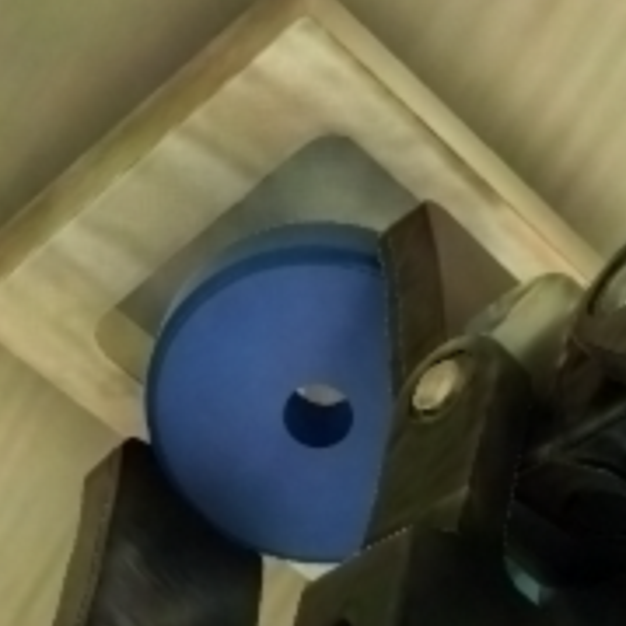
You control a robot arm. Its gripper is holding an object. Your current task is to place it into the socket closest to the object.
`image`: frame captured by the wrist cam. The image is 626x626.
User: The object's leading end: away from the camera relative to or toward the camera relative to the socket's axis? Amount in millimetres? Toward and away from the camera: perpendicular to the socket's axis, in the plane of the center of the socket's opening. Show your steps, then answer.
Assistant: Leading end at [324, 374], socket at [320, 332]
Gap along the axis ≈ 10.6 mm
Pushed straight in, it lands at [318, 321]
Its miss has a component of 11.1 px toward the camera
Scale that way ≈ 7.09 px/mm
Offset = 11.1 / 7.09 = 1.6 mm
Answer: toward, 1.6 mm
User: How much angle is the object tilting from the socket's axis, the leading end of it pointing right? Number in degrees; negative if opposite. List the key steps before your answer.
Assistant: Leading end at [324, 374]
10 mm back along its center line: [317, 415]
If it were straight, that would be at [331, 428]
The difference has a component of 12.1 px left
At about 9.38 px/mm, that's 12.1 / 9.38 = 1.3 mm
Its back end leans asin(1.3 / 10) = 7° that way, so its leading end points right
Answer: 7
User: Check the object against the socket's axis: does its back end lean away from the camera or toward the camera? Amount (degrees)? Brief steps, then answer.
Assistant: If it were straight, the object would be seen about 36° from end-on
It's seen about 26° from end-on
Its back end leans 36 - 26 = 10° toward the camera, so its leading end points away from the camera
Answer: toward, 10 degrees
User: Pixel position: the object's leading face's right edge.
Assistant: [493, 361]
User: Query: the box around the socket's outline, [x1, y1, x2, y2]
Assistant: [80, 120, 555, 518]
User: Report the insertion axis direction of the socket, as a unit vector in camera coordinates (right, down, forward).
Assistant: [-0.09, -0.49, 0.87]
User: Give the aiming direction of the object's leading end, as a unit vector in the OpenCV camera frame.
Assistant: [0.06, -0.34, 0.94]
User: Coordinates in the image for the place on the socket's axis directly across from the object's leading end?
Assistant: [327, 385]
